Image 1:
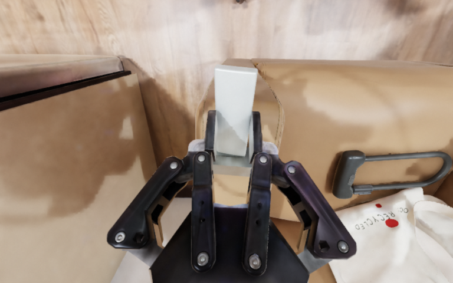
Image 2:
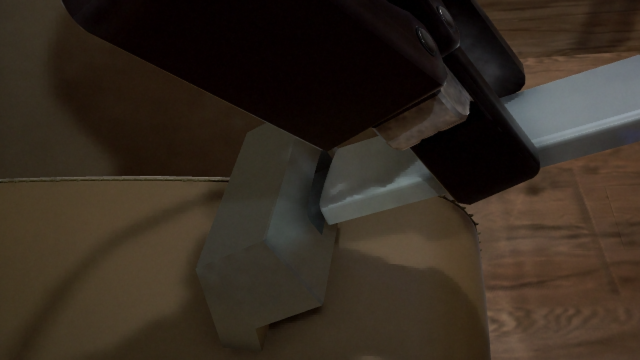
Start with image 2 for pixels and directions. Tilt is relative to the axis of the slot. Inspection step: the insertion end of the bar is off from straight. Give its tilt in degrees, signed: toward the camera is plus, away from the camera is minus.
4°

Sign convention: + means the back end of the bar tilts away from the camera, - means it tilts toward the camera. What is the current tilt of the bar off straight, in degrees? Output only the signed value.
+4

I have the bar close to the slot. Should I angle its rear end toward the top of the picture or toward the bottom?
Top

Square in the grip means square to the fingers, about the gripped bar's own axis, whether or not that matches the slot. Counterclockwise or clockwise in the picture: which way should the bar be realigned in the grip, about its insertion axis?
counterclockwise

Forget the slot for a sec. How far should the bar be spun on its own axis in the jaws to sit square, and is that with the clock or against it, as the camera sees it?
9 degrees against the clock

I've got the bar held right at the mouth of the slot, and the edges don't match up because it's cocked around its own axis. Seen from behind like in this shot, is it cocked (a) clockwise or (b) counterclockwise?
a

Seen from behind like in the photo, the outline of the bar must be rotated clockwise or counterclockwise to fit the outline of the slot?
counterclockwise
